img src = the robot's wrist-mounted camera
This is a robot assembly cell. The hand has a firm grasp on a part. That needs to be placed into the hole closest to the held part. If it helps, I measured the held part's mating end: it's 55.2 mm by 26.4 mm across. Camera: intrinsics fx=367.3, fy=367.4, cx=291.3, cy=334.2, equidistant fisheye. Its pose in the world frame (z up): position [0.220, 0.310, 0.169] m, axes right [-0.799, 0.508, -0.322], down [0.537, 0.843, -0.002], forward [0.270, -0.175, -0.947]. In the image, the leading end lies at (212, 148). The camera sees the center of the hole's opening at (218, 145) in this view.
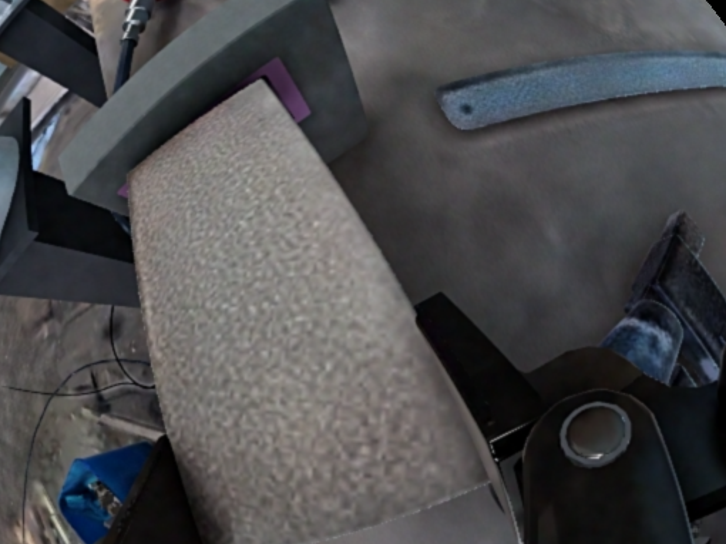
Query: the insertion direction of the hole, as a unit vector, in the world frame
[0.00, -1.00, 0.00]

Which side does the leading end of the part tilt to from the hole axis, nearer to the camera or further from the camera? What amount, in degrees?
further, 14 degrees

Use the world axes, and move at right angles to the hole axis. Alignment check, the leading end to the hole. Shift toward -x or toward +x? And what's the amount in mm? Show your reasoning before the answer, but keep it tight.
Move to the right ≈ 2.4 mm, along [-0.99, 0.00, -0.17]
Move further from the camera ≈ 10.6 mm, along [0.17, 0.00, -0.99]
x: 2.4 × -0.99 + 10.6 × 0.17 = -0.6 mm
=> -x, 0.6 mm

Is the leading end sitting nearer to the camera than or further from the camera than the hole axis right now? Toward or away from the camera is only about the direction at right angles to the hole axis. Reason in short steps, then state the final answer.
Leading end at (212, 148), hole at (218, 145)
Gap along the axis ≈ 8.9 mm
Pushed straight in, it lands at (201, 133)
Its miss has a component of 19.0 px nearer to the camera
Scale that way ≈ 1.79 px/mm
Offset = 19.0 / 1.79 = 10.6 mm
=> nearer

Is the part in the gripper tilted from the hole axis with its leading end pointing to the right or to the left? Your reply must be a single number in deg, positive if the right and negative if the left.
9

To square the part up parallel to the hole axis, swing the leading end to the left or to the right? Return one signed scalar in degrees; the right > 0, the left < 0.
-9

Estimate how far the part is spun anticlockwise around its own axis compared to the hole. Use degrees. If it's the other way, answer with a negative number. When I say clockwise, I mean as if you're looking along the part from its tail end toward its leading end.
-1

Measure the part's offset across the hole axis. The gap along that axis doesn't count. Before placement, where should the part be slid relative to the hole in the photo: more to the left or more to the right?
It should be slid more to the right.

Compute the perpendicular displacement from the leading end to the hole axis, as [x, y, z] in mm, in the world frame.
[-0.5, 0.0, -10.9]
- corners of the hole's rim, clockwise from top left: (135, 183), (265, 73), (295, 118), (182, 207)
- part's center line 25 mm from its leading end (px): (226, 195)
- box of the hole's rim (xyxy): [135, 73, 295, 207]
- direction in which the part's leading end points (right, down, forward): [-0.31, -0.87, 0.39]
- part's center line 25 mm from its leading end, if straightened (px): (245, 199)
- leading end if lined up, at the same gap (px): (228, 160)
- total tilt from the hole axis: 17 degrees
